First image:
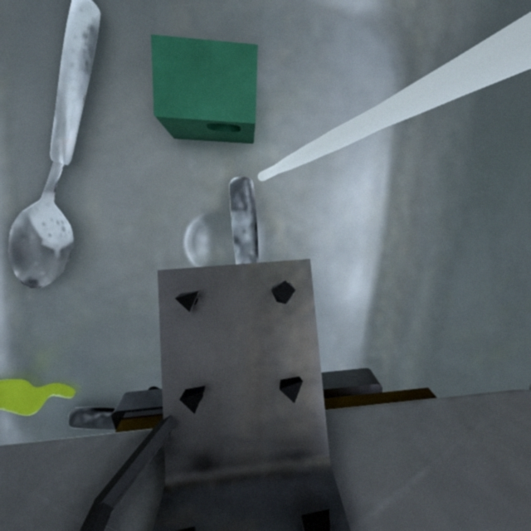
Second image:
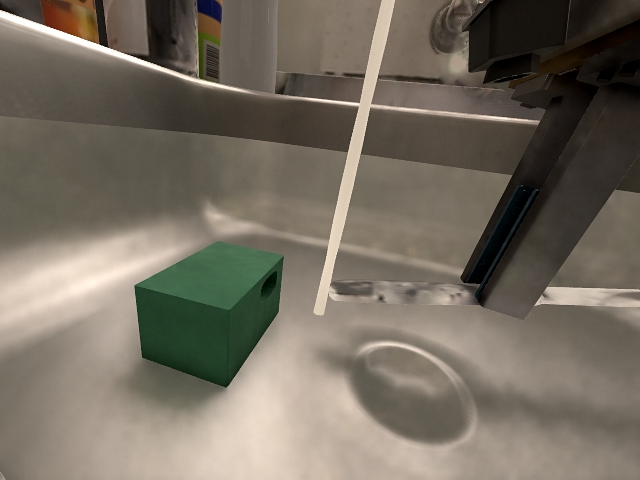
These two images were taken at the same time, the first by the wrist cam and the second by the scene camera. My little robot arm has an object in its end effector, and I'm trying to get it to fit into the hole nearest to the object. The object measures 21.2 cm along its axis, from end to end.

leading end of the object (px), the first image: (240, 178)
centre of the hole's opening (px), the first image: (223, 127)
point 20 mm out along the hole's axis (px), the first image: (223, 161)
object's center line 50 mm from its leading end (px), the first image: (246, 255)
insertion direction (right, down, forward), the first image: [0.04, -0.99, -0.16]
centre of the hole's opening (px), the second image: (269, 286)
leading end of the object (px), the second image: (329, 289)
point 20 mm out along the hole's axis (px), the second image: (306, 295)
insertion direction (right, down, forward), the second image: [-0.97, -0.19, 0.18]
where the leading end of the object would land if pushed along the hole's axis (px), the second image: (277, 277)
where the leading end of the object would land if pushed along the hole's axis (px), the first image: (241, 129)
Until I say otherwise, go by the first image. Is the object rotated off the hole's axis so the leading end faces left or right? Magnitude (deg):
left, 5.0 degrees
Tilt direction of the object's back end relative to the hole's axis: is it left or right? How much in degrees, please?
right, 5.0 degrees
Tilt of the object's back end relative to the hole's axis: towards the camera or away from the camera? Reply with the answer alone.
towards
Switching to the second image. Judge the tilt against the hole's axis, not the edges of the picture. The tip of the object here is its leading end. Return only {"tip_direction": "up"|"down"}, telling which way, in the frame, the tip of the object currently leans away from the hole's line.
{"tip_direction": "down"}
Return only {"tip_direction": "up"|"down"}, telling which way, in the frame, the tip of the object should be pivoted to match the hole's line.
{"tip_direction": "up"}
